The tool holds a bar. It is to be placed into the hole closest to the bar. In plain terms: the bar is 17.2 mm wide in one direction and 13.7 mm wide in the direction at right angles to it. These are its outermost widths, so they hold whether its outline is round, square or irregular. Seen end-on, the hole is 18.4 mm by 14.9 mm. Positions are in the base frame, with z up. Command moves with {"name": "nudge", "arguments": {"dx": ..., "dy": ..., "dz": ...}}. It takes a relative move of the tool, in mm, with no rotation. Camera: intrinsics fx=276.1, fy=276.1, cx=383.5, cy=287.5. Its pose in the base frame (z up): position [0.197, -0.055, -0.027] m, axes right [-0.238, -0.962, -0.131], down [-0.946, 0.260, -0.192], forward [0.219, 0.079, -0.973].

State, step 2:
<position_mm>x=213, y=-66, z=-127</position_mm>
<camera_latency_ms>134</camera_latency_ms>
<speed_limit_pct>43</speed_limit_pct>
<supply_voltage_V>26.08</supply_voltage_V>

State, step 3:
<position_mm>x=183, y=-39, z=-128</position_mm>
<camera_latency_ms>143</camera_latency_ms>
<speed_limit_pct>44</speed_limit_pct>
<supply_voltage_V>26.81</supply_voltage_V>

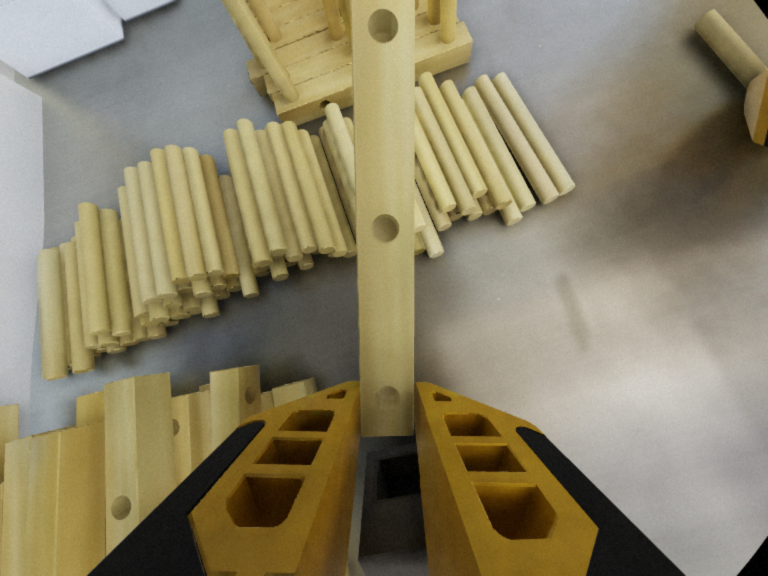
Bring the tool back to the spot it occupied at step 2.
{"name": "nudge", "arguments": {"dx": 30, "dy": -27, "dz": 1}}
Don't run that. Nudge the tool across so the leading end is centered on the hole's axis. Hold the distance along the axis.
{"name": "nudge", "arguments": {"dx": -1, "dy": 1, "dz": 2}}
